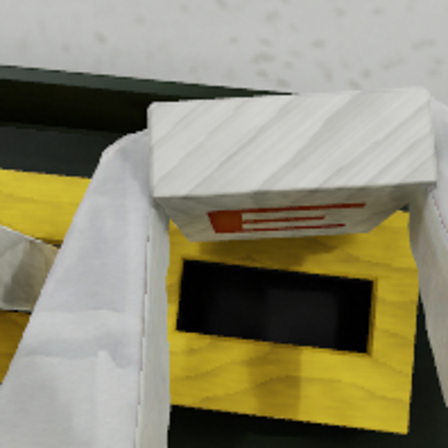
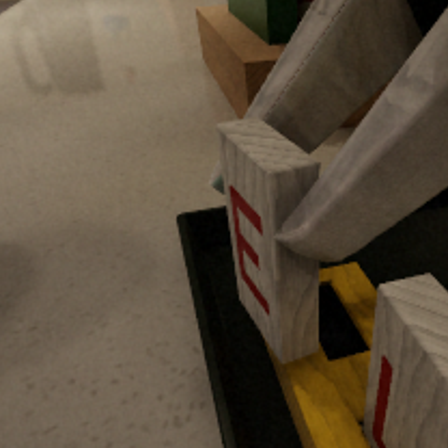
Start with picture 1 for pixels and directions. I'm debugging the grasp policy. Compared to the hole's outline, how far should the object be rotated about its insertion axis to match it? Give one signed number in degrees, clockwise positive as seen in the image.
9.4°
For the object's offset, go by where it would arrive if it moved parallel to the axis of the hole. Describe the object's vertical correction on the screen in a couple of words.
Move it down
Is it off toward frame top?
Yes
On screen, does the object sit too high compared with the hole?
Yes
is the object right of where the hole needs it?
yes
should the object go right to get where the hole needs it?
no
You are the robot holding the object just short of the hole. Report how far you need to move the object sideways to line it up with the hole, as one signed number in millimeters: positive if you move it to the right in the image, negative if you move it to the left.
-0.7 mm
